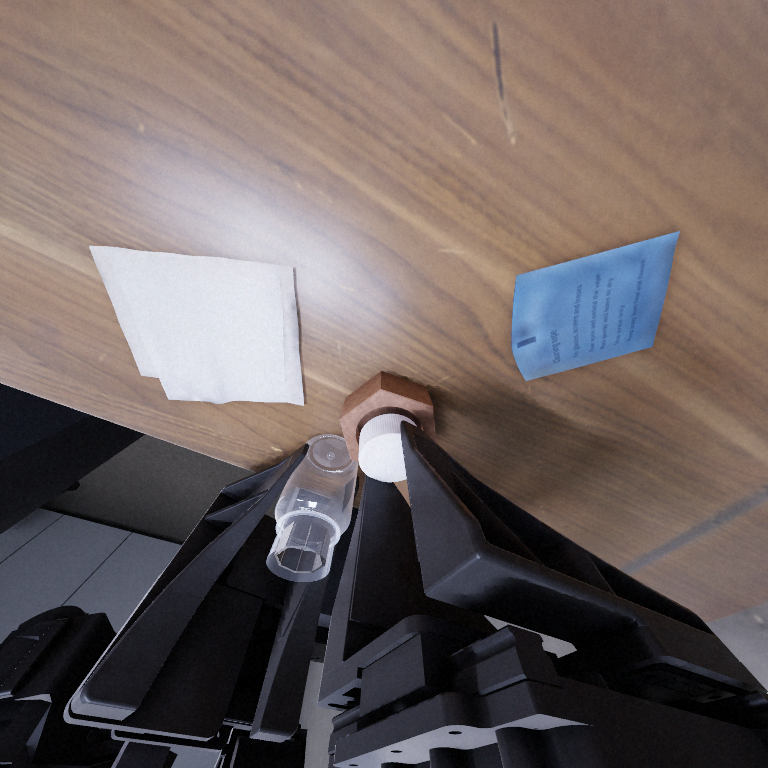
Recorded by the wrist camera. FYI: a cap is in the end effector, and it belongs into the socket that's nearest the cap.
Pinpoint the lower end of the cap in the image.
(389, 438)

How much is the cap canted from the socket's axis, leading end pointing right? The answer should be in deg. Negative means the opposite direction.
-3

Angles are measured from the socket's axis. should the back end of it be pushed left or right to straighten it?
left

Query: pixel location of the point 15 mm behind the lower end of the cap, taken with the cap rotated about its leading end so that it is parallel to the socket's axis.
(390, 455)

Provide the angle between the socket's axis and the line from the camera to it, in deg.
39°

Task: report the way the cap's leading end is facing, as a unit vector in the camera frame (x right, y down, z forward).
[-0.05, -0.47, 0.88]

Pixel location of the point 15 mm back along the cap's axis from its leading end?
(391, 456)

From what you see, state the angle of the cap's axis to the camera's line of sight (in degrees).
41°

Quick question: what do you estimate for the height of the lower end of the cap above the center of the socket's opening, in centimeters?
0.26 cm

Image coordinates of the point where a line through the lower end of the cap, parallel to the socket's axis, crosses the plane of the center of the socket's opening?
(389, 435)

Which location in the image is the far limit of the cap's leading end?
(390, 459)

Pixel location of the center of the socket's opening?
(389, 435)

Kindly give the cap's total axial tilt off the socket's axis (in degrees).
4°
